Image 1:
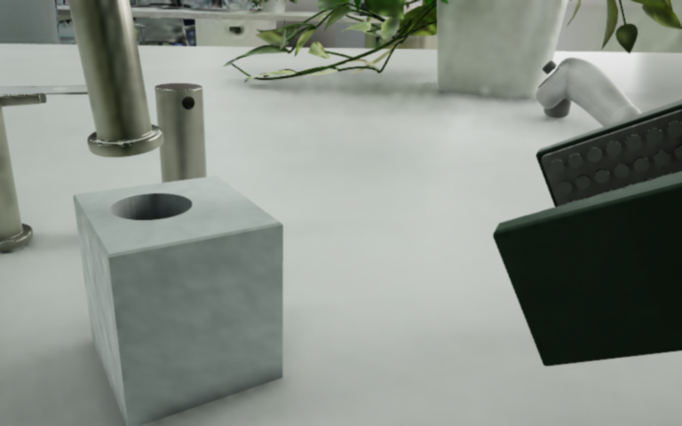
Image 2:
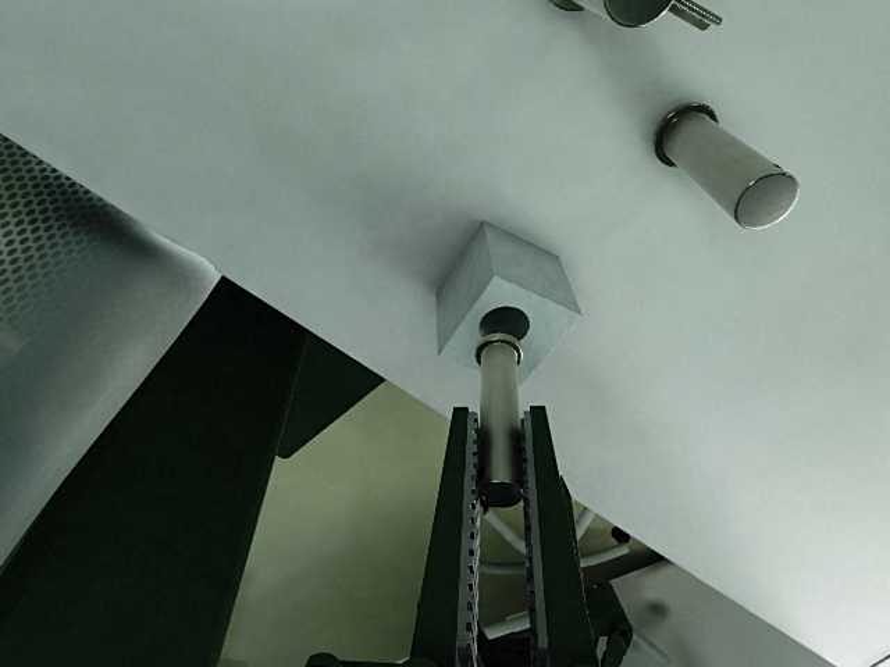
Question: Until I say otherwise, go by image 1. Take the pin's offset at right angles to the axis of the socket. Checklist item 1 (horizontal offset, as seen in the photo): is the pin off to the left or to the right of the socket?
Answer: Left
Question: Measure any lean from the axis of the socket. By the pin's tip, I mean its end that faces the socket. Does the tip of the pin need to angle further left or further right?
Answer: Further left
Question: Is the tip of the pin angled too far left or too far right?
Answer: Too far right
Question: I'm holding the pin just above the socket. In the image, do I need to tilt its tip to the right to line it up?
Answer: No
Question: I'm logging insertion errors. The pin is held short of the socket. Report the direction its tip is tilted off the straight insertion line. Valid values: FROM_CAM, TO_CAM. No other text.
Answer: FROM_CAM
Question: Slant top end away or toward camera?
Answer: away
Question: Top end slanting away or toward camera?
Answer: toward
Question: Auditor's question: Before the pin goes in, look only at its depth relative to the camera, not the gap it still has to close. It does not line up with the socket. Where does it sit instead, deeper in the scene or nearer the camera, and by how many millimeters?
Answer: Nearer the camera, 1.4 mm
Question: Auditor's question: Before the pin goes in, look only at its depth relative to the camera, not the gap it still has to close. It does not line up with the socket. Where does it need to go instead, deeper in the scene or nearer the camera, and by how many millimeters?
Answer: Deeper in the scene, 1.4 mm
